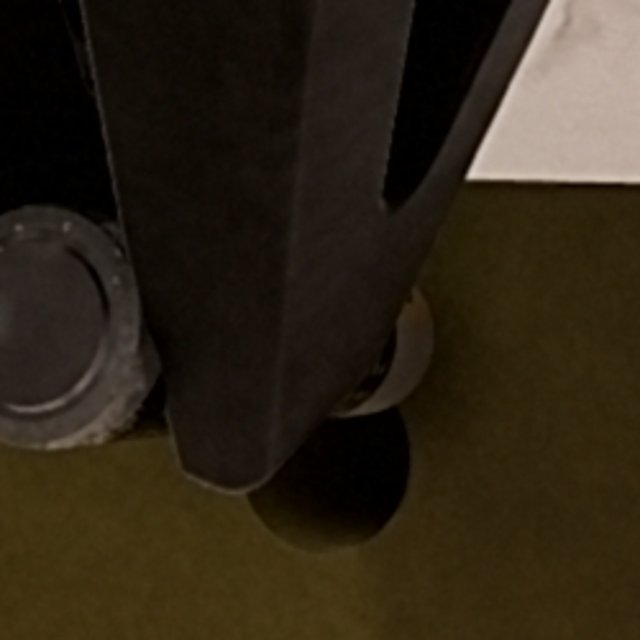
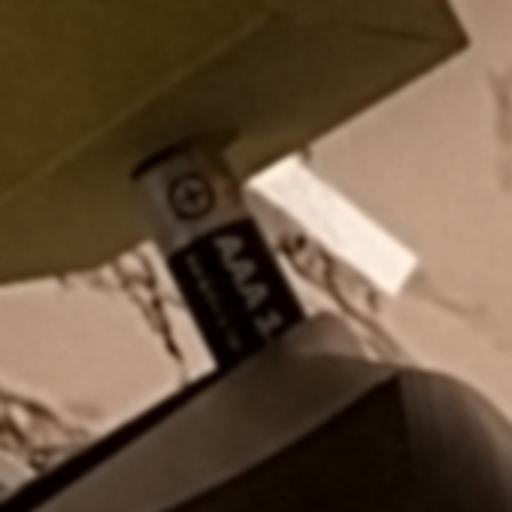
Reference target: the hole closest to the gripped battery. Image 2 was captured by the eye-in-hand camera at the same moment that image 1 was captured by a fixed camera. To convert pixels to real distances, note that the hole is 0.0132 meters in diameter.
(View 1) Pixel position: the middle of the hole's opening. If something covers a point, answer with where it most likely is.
(322, 456)

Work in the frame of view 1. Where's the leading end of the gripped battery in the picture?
(367, 337)

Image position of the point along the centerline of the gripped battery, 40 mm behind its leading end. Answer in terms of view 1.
(59, 325)

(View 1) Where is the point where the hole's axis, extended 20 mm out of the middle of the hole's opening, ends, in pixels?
(172, 479)

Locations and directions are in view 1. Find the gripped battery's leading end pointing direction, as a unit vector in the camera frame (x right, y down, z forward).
[0.28, 0.13, 0.95]

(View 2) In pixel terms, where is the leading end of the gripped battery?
(171, 162)

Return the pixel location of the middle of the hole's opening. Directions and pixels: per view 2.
(185, 155)

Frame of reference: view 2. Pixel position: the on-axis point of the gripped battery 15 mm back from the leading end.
(238, 295)

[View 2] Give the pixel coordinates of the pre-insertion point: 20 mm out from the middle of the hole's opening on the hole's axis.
(259, 324)

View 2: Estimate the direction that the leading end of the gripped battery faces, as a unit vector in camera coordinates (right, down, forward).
[-0.48, -0.82, 0.32]

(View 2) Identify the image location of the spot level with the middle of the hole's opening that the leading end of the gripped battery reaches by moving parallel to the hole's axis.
(162, 141)

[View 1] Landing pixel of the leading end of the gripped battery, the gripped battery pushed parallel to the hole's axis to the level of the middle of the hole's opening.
(381, 337)

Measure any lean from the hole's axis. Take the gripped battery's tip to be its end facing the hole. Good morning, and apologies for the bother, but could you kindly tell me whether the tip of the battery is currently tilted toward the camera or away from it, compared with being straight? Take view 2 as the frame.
Away

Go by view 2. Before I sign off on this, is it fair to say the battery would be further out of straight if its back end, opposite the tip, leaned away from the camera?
No

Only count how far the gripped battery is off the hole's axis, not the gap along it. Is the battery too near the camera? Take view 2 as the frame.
Yes

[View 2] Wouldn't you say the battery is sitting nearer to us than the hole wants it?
Yes

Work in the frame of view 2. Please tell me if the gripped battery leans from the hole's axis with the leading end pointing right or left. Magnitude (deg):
Left, 4 degrees

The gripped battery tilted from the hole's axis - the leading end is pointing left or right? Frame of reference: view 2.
Left

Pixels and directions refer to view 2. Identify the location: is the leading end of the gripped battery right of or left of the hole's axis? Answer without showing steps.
Left

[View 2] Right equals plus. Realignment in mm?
1.7 mm
